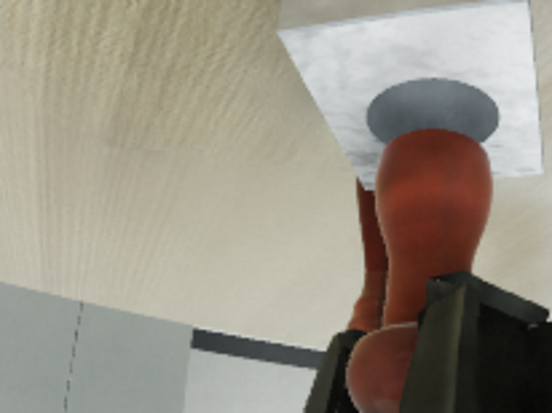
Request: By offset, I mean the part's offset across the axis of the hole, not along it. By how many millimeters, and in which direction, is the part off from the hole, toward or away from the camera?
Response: 9.2 mm away from the camera
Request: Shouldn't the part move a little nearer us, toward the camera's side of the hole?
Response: Yes
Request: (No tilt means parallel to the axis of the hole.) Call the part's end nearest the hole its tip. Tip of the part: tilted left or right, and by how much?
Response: Right by 2°
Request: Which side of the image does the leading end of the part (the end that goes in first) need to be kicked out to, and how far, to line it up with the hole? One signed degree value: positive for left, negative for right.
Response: 2°
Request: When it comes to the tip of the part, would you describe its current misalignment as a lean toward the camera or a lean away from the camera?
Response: Away
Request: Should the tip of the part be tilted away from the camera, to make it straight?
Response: No
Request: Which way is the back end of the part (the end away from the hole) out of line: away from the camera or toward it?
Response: Toward it
